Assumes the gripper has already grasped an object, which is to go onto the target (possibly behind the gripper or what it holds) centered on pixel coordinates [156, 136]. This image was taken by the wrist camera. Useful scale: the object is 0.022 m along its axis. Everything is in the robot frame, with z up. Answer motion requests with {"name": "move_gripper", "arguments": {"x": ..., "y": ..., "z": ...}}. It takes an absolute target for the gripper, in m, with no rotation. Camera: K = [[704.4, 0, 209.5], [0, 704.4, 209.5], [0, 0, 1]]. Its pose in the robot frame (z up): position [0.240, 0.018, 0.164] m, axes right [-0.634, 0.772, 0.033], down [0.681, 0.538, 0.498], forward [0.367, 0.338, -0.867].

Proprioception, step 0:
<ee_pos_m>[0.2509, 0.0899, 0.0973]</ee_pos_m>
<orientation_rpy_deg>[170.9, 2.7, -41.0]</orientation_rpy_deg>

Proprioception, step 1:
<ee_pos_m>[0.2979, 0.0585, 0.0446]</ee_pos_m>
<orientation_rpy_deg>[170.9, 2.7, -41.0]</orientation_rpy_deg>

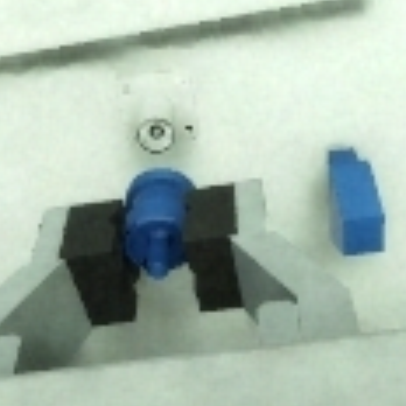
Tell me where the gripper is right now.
[0.2979, 0.0585, 0.0446]

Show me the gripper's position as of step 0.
[0.2509, 0.0899, 0.0973]

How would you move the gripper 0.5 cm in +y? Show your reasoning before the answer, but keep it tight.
Now at [0.2979, 0.0585, 0.0446]
Move by [0.0000, 0.0050, 0.0000]
x: 0.2979 + 0.0000 = 0.2979
y: 0.0585 + 0.0050 = 0.0635
z: 0.0446 + 0.0000 = 0.0446
Answer: {"name": "move_gripper", "arguments": {"x": 0.2979, "y": 0.0635, "z": 0.0446}}
